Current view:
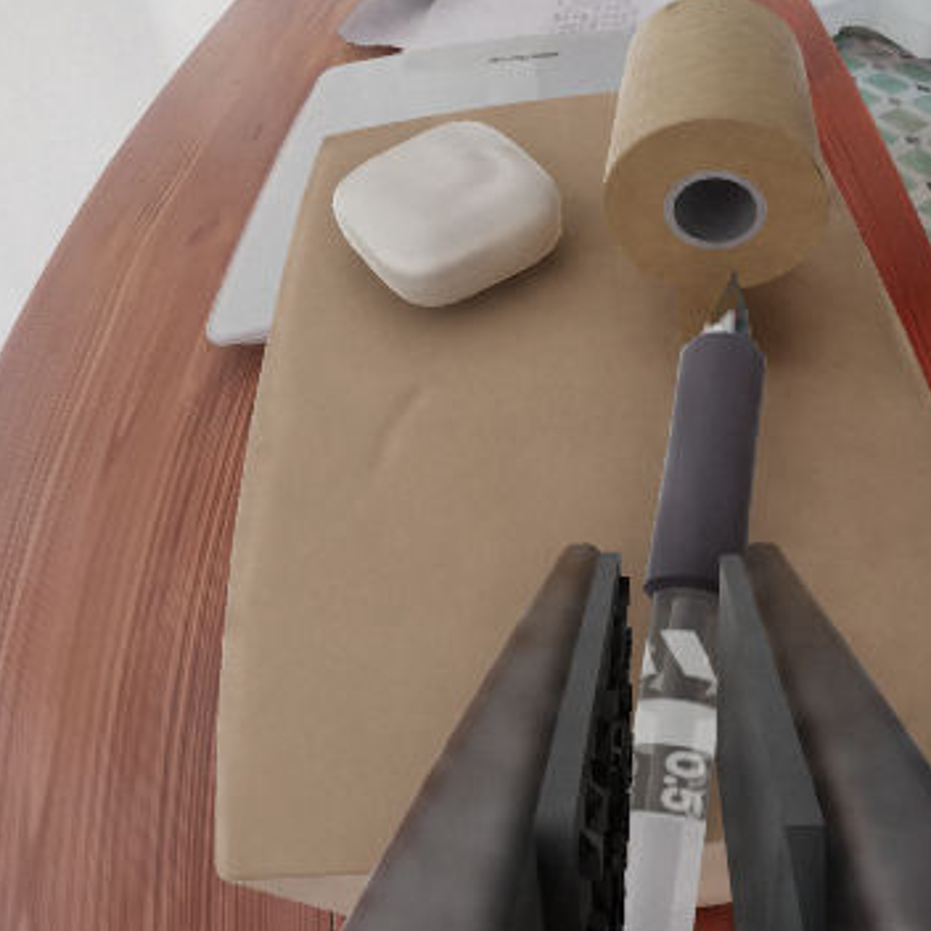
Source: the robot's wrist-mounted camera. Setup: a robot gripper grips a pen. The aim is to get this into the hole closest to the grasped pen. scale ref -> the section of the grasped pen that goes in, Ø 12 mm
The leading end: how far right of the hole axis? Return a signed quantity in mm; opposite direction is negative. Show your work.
Leading end at (735,273), hole at (715,211)
Gap along the axis ≈ 13.9 mm
Pushed straight in, it lands at (733,220)
Its miss has a component of 18.3 px right
Scale that way ≈ 6.32 px/mm
Offset = 18.3 / 6.32 = 2.9 mm
Final answer: 2.9
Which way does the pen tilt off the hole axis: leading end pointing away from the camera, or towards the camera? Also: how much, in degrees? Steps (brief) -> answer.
Leading end at (735,273)
50 mm back along its center line: (695,577)
If it were straight, that would be at (739,559)
The difference has a component of 22.0 px away from the camera
At about 4.12 px/mm, that's 22.0 / 4.12 = 5.3 mm
Its back end leans asin(5.3 / 50) = 6° that way, so its leading end points towards the camera
Final answer: 6° towards
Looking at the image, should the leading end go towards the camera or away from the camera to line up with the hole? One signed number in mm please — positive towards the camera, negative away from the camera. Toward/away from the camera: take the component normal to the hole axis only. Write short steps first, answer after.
Leading end at (735,273), hole at (715,211)
Gap along the axis ≈ 13.9 mm
Pushed straight in, it lands at (733,220)
Its miss has a component of 9.1 px away from the camera
Scale that way ≈ 4.82 px/mm
Offset = 9.1 / 4.82 = 1.9 mm
Final answer: 1.9
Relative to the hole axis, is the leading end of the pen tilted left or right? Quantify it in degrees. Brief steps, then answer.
Leading end at (735,273)
50 mm back along its center line: (695,577)
If it were straight, that would be at (739,559)
The difference has a component of 44.3 px left
At about 8.5 px/mm, that's 44.3 / 8.5 = 5.2 mm
Its back end leans asin(5.2 / 50) = 6° that way, so its leading end points right
Final answer: 6° right
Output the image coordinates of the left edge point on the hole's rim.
(673,211)
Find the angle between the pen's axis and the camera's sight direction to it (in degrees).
47
